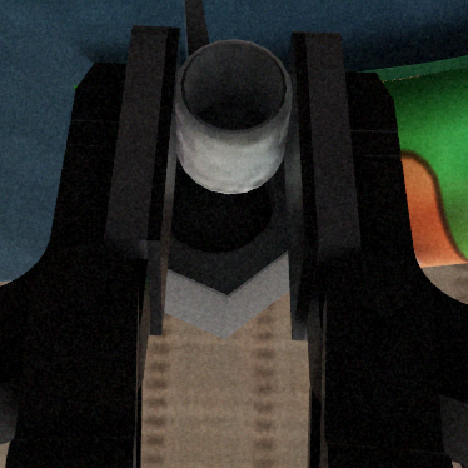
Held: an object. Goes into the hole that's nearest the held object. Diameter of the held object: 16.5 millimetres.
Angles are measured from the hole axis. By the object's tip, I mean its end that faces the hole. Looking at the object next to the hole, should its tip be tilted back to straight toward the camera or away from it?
Its tip should be tilted back away from the camera.
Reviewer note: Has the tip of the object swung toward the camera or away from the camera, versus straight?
The tip has swung 5° toward the camera.
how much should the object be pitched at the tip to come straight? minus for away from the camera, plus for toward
-5°
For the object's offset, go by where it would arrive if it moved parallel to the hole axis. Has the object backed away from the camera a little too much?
Yes
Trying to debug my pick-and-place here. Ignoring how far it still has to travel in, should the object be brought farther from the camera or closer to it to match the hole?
Closer
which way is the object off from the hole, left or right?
right
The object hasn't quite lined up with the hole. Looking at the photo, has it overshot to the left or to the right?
It has overshot to the right.
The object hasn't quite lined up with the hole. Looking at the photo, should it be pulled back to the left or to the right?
It should be pulled back to the left.
